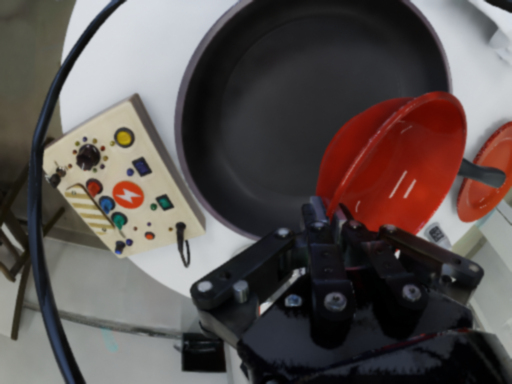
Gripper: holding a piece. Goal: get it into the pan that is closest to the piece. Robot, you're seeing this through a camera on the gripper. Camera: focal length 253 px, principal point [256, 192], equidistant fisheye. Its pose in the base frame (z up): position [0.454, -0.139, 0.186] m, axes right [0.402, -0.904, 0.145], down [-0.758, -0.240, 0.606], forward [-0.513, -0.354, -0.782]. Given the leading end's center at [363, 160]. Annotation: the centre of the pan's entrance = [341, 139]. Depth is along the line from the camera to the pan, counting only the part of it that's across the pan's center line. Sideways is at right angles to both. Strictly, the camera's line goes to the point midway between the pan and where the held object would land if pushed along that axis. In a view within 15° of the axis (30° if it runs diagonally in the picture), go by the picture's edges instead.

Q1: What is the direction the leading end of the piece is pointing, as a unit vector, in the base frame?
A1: [-0.10, 0.20, -0.97]
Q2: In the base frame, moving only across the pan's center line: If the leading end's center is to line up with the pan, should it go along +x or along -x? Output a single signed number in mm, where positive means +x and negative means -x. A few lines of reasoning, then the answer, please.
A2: Move right ≈ -1.7 mm, along [0.95, -0.30, 0.00]
Move to the far side ≈ -3.9 mm, along [-0.30, -0.95, 0.00]
x: -1.7 × 0.95 + -3.9 × -0.3 = -0.4 mm
So: -0.4
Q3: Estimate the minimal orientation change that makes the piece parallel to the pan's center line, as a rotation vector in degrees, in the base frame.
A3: [-12, -6, 0]
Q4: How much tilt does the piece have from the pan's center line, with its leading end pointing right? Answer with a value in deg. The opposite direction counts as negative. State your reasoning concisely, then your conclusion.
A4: Leading end at [363, 160]
50 mm back along its center line: [404, 192]
If it were straight, that would be at [393, 195]
The difference has a component of 10.2 px right
At about 1.31 px/mm, that's 10.2 / 1.31 = 7.8 mm
Its tail end leans asin(7.8 / 50) = 9° that way, so its leading end points left
So: -9
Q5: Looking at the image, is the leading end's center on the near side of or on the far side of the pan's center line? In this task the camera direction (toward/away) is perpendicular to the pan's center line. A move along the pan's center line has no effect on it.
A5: Far side
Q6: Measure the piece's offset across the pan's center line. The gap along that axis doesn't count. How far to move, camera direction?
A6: 3.9 mm toward the camera.
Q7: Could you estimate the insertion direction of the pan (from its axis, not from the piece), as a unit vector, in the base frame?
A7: [0.00, 0.00, -1.00]
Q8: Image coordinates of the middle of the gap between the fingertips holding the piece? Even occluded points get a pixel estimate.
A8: [320, 209]
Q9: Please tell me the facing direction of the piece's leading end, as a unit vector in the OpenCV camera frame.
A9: [-0.37, -0.56, 0.74]
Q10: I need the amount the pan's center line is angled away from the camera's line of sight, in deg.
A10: 37°
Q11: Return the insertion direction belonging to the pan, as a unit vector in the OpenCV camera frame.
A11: [-0.15, -0.61, 0.78]
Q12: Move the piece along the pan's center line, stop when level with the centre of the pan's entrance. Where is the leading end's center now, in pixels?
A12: [345, 140]
